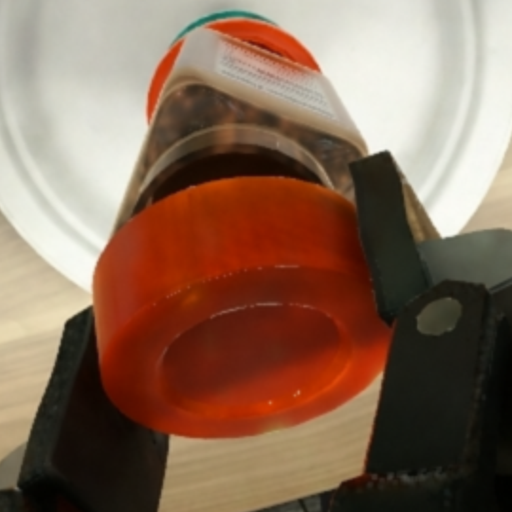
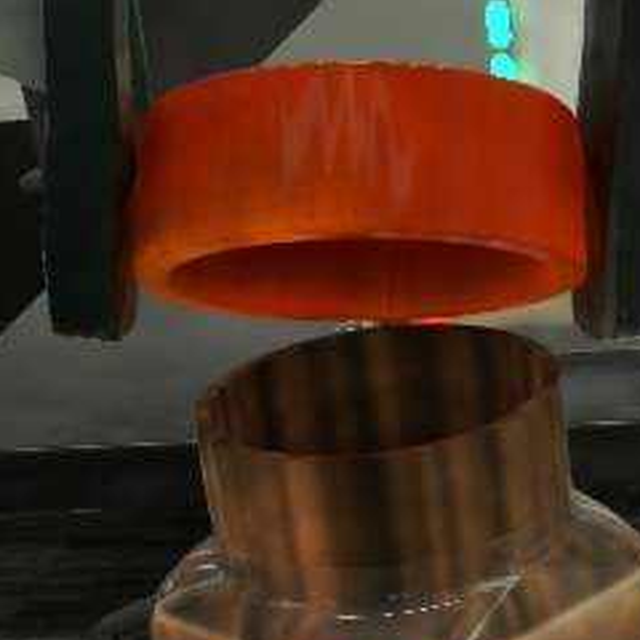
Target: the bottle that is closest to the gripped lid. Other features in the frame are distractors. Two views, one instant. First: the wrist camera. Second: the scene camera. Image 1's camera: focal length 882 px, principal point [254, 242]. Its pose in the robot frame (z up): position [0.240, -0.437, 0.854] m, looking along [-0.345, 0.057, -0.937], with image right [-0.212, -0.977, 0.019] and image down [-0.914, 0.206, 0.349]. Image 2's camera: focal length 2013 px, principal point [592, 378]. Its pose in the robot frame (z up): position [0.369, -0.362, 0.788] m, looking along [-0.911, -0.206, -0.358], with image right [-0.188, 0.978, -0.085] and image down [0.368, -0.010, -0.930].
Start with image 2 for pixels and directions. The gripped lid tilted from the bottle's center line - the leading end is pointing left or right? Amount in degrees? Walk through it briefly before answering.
Leading end at [364, 281]
10 mm back along its center line: [362, 183]
If it were straight, that would be at [351, 184]
The difference has a component of 11.7 px right
At about 10.2 px/mm, that's 11.7 / 10.2 = 1.1 mm
Its back end leans asin(1.1 / 10) = 6° that way, so its leading end points left
=> 6 degrees left
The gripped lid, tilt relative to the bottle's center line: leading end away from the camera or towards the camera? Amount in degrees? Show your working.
If it were straight, the gripped lid would be seen about 72° from end-on
It's seen about 102° from end-on
Its back end leans 102 - 72 = 30° away from the camera, so its leading end points towards the camera
=> 30 degrees towards
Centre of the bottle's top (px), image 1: [236, 252]
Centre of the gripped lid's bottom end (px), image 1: [236, 278]
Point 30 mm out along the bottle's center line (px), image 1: [236, 332]
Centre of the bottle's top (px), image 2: [377, 386]
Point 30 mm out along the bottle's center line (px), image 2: [339, 95]
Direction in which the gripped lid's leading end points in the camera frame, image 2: [0.03, 0.99, -0.15]
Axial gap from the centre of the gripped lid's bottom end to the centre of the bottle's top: 11.2 mm
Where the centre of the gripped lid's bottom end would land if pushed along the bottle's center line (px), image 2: [378, 386]
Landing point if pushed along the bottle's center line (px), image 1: [236, 252]
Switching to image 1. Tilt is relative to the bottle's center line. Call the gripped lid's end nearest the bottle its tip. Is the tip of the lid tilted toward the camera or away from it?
toward
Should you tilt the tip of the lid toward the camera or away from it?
away
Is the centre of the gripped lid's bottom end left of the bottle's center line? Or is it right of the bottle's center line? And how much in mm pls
0.0 mm
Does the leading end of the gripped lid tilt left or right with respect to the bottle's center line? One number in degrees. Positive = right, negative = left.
-9
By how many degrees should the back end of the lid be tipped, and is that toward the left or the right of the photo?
9°, toward the left.
